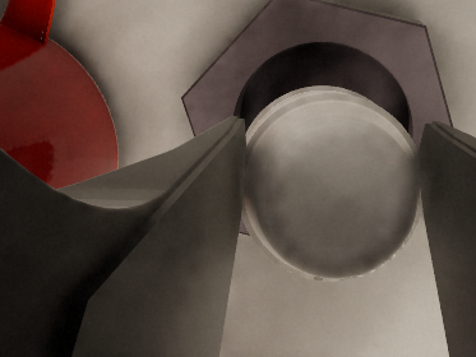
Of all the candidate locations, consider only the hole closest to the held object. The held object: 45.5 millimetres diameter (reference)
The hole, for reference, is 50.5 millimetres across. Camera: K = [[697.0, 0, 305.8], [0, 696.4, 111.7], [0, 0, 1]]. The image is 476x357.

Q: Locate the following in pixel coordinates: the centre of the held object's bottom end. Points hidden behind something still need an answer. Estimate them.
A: (322, 170)

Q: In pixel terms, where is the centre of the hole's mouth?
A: (321, 132)

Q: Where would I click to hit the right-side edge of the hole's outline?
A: (412, 133)

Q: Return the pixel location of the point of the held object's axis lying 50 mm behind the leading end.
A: (331, 187)

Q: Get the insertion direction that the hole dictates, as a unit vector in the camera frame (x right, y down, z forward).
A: [0.07, -0.20, 0.98]

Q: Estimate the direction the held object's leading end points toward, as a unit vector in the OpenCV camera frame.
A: [-0.01, 0.02, 1.00]

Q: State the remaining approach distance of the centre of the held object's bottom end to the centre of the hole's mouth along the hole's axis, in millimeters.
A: Unclear when looking along the axis: probably 5 to 25 mm. A side view would help.

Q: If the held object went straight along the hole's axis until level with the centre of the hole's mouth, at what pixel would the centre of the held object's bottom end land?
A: (323, 161)

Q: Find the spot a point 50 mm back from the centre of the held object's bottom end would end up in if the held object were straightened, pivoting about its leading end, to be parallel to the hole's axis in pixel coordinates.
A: (310, 241)

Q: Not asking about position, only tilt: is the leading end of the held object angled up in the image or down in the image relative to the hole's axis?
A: Down

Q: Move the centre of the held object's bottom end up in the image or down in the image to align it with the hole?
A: Up

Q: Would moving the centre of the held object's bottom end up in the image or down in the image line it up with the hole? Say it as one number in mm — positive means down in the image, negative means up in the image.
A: -8.4

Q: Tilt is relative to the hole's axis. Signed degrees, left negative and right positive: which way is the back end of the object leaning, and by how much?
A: +5°

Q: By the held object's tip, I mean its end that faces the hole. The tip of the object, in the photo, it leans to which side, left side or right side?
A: left
